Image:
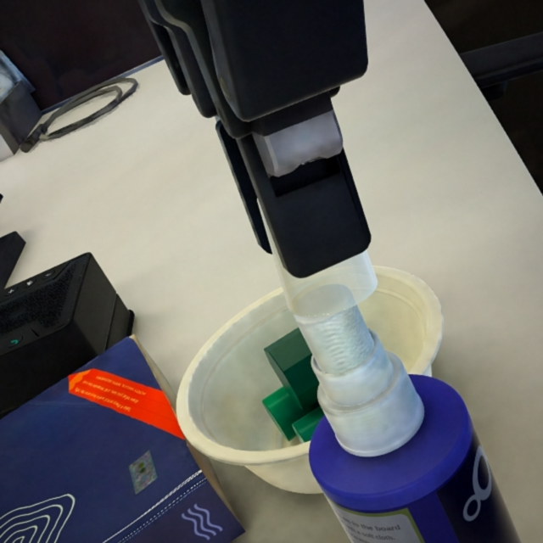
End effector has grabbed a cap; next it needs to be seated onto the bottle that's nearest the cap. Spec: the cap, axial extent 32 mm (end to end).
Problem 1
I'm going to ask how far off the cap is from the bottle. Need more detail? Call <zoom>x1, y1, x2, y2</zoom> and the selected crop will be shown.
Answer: <zoom>260, 210, 430, 380</zoom>
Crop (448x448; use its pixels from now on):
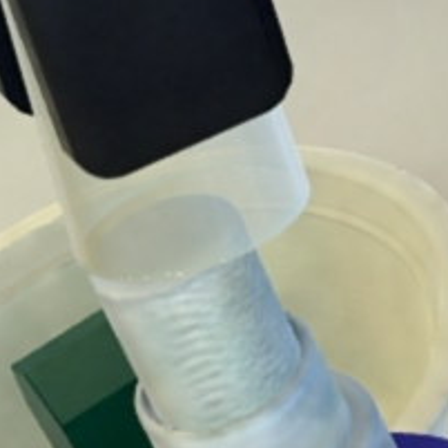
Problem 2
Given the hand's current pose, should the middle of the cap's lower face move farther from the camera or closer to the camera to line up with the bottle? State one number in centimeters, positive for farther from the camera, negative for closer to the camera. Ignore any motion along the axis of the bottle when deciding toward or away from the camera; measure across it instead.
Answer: 0.68
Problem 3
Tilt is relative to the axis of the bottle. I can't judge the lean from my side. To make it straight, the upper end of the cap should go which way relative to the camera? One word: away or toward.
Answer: toward
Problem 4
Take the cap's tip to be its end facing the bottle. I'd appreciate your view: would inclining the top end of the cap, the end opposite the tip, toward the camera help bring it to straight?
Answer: Yes
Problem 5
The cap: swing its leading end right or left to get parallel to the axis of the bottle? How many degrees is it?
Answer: Right, 7°
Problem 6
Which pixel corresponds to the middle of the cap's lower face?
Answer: [191, 220]
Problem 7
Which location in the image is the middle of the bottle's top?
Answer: [161, 242]
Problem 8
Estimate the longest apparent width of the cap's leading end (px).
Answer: 244 px
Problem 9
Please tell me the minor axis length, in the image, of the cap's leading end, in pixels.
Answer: 98 px
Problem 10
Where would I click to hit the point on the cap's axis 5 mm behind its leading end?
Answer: [177, 176]
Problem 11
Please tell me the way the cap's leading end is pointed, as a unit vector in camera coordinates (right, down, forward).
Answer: [0.31, 0.88, 0.35]
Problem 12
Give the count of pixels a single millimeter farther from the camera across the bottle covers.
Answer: 5.0
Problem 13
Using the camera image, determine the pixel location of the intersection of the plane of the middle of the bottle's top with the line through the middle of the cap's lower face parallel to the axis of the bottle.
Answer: [209, 257]
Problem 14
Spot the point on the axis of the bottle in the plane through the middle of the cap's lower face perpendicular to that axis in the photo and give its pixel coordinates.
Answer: [143, 206]
